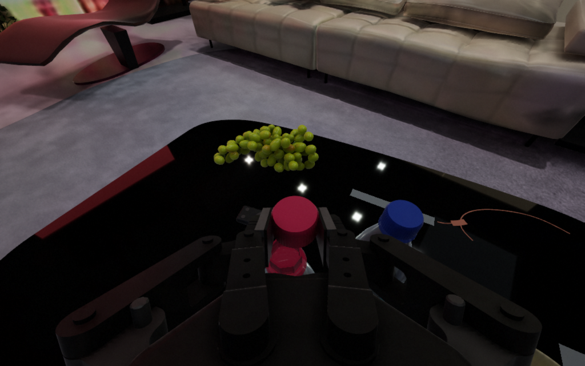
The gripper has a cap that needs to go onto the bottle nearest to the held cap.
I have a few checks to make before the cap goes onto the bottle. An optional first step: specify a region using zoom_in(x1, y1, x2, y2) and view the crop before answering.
zoom_in(230, 180, 340, 290)
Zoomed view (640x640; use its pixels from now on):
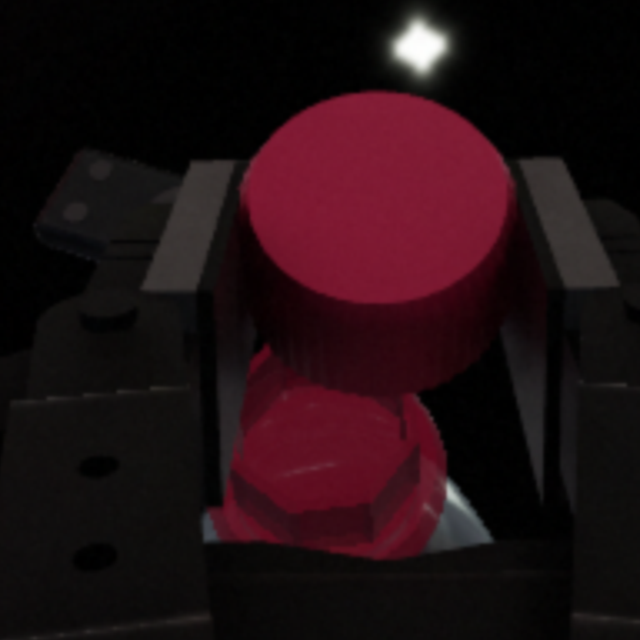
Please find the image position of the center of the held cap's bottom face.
(378, 274)
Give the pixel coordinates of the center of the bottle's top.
(320, 415)
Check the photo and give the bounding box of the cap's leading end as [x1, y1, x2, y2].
[244, 166, 512, 398]
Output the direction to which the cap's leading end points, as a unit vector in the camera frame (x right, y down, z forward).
[0.01, 0.69, 0.73]
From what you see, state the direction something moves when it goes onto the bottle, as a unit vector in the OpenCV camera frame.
[0.02, 0.67, 0.74]
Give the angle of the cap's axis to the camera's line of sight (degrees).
33°
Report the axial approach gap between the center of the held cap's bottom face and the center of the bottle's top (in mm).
23 mm
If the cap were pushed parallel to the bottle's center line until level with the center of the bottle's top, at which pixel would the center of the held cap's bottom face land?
(380, 369)
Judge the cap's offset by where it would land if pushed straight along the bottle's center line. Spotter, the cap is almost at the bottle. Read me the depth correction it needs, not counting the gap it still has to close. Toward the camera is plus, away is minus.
+5 mm
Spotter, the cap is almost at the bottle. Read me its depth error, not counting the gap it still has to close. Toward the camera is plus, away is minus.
-5 mm
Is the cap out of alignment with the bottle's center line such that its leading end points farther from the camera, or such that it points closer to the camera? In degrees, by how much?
closer, 1°
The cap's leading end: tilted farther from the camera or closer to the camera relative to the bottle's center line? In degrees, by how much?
closer, 1°
